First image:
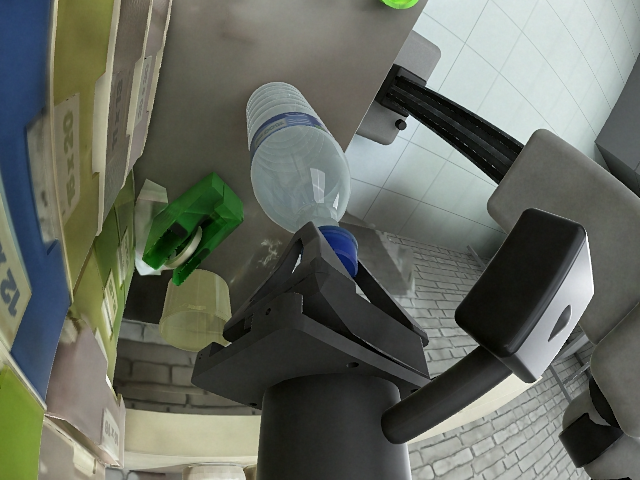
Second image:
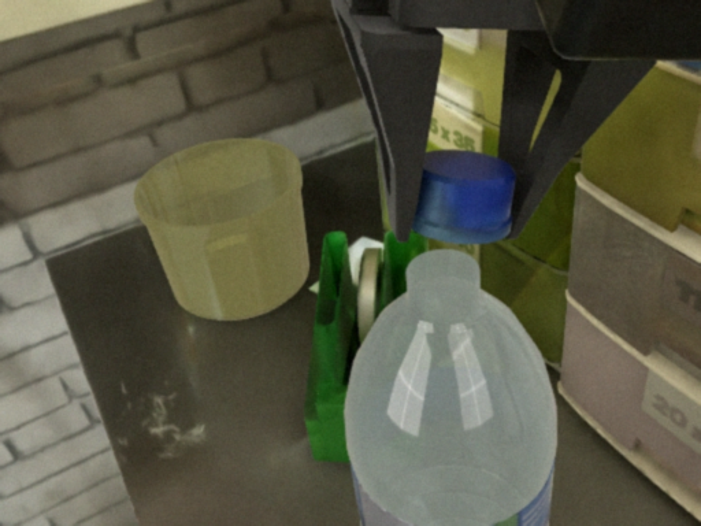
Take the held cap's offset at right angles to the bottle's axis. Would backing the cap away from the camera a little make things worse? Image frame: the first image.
No

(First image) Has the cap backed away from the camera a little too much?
No

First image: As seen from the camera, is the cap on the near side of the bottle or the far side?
near

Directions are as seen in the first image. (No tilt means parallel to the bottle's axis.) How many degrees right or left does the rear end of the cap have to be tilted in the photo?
15° right.

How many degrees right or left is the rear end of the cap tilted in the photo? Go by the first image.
15° left.

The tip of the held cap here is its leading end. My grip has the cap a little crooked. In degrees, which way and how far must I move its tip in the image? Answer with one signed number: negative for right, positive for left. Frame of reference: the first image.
15°

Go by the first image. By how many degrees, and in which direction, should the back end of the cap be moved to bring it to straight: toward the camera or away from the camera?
5°, away from the camera

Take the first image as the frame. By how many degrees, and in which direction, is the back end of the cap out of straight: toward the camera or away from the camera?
5°, toward the camera
